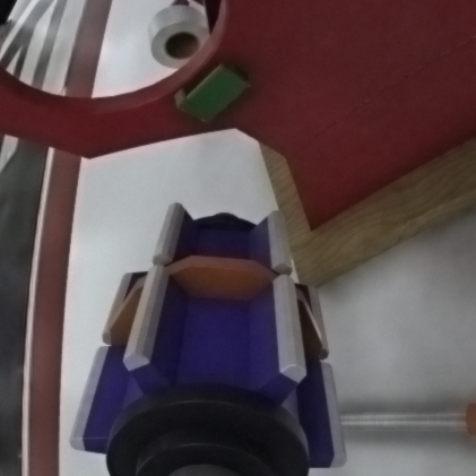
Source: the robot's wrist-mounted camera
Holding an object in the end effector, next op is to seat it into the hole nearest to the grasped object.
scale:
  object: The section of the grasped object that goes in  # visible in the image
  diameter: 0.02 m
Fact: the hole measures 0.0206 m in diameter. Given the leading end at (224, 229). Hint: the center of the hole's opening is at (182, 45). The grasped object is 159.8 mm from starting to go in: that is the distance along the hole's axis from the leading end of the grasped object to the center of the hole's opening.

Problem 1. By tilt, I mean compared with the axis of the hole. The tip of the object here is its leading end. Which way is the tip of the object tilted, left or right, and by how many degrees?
Right, 7 degrees
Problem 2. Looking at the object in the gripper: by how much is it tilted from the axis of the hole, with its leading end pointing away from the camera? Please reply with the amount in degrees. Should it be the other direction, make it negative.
29
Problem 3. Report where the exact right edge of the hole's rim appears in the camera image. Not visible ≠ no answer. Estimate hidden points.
(198, 42)
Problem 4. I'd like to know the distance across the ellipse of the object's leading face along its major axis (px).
41
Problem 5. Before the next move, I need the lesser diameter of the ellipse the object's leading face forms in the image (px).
36
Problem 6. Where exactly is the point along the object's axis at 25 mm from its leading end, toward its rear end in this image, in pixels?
(222, 255)
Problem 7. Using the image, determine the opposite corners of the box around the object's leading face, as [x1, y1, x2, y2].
[203, 211, 245, 247]
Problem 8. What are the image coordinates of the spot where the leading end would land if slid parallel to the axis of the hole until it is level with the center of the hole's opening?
(181, 45)
